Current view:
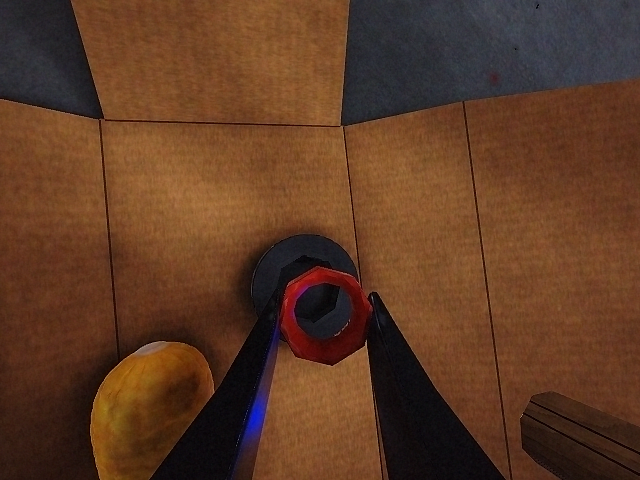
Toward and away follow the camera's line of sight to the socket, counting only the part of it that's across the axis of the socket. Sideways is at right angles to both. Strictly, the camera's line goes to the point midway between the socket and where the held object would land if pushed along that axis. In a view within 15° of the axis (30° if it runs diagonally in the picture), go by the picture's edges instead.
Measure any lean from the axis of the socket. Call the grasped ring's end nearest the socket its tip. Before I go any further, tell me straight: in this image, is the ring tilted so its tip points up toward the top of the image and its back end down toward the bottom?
Yes
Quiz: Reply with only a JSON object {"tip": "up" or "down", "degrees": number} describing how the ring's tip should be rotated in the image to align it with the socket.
{"tip": "down", "degrees": 7.6}
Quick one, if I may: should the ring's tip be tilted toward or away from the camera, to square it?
Toward
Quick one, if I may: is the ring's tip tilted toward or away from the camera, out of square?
Away
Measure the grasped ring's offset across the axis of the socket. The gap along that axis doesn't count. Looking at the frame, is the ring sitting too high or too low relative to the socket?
Too low
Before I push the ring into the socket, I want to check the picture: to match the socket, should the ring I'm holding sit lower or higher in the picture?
higher
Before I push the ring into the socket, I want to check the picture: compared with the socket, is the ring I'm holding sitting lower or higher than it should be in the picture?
lower
